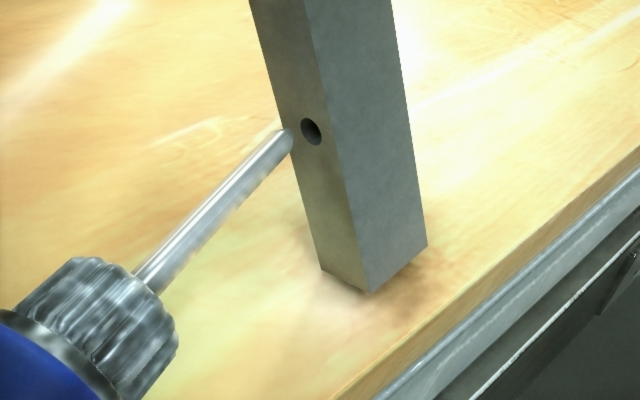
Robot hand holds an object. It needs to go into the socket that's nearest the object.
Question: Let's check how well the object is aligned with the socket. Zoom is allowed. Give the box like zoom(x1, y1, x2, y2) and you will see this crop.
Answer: zoom(180, 30, 370, 220)
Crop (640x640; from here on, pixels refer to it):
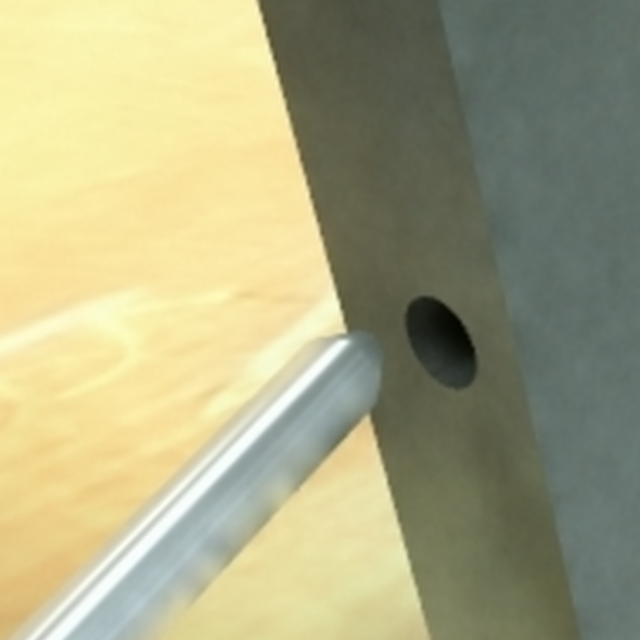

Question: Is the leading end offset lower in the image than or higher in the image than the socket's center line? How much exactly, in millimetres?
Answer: 2.3 mm higher

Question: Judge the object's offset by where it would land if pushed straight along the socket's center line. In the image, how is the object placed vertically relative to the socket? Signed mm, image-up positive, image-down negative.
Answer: +2.3 mm

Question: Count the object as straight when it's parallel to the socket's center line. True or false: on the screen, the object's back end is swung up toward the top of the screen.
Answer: False

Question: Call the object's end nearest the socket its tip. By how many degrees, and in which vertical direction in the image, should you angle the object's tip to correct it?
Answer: 11° down

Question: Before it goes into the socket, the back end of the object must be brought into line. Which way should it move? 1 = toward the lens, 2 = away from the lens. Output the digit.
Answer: 2

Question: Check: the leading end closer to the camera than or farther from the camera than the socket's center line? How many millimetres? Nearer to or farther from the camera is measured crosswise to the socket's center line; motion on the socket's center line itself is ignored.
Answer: 1.9 mm closer

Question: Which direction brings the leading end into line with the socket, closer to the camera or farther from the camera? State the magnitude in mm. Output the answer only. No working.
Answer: 1.9 mm farther

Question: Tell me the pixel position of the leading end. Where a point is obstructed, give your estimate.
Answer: (365, 348)

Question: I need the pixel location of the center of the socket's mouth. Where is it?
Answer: (440, 343)

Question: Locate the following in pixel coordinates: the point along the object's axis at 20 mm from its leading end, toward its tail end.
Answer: (212, 505)

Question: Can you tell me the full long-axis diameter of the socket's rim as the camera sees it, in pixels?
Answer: 103

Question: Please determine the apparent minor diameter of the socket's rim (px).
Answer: 56

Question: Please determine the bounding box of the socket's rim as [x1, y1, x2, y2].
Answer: [405, 296, 476, 389]

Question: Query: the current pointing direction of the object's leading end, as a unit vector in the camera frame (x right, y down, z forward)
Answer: [0.45, -0.57, 0.69]

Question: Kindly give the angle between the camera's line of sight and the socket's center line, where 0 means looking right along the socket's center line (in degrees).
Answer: 56

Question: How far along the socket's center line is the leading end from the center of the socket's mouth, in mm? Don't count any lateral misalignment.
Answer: 7.0 mm

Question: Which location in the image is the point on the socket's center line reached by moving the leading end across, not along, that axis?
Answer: (370, 384)

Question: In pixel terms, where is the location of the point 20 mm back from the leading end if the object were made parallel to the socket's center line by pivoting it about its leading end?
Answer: (138, 478)

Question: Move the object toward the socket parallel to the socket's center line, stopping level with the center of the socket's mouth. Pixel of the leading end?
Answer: (437, 307)
